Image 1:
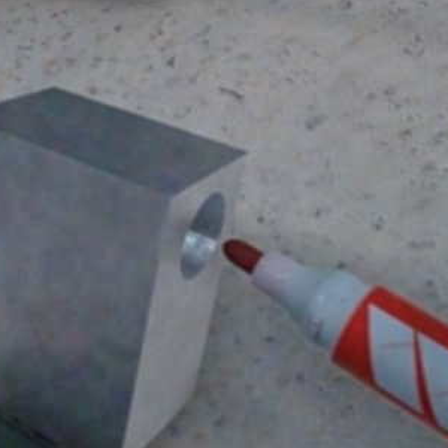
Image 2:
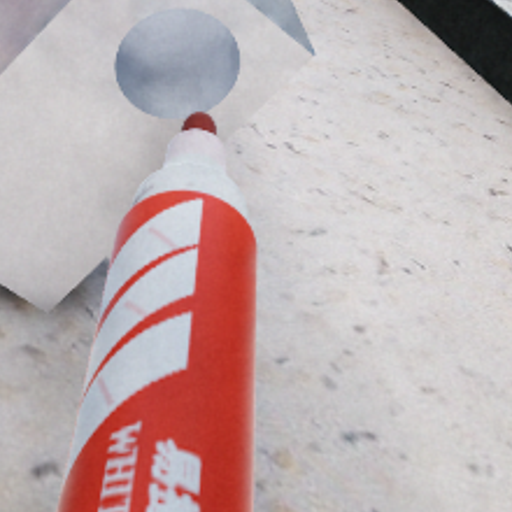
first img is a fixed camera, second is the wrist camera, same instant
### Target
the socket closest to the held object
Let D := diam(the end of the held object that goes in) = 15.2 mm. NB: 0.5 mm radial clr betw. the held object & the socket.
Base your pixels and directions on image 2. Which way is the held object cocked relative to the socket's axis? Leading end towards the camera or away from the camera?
away
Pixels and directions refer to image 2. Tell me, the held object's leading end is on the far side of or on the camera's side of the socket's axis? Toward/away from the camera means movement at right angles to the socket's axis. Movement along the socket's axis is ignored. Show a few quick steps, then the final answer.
Image 2: leading end at (200, 117), socket at (177, 65)
Image 1: leading end at (223, 243), socket at (203, 236)
Let g be the gap along the axis, d the offset away from image 2's camera, and s the offset to the right in image 2
s ≈ 1.5 mm
In image 2 it looks 7.3 mm out along the axis: 0.49 g + 0.87 d - 0.01 s = 7.3
In image 1 it looks 3.8 mm out along the axis: 0.95 g + 0.32 d + 0.06 s = 3.8
Solving: g = 1.3 mm, d = 7.7 mm
=> far side
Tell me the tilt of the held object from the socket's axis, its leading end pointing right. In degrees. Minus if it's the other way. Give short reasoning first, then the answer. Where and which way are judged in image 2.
Leading end at (200, 117)
50 mm back along its center line: (165, 426)
If it were straight, that would be at (267, 427)
The difference has a component of 99.6 px left
At about 11.69 px/mm, that's 99.6 / 11.69 = 8.5 mm
Its tail end leans asin(8.5 / 50) = 10° that way, so its leading end points right
=> 10
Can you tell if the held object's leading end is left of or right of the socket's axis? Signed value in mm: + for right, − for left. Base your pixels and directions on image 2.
1.5
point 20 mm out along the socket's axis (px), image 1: (314, 281)
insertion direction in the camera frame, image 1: [-0.82, -0.30, 0.49]
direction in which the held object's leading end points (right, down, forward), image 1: [-0.72, -0.43, 0.55]
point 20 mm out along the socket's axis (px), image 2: (195, 152)
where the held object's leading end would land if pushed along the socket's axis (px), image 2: (199, 112)
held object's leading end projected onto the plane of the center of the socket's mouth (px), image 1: (216, 240)
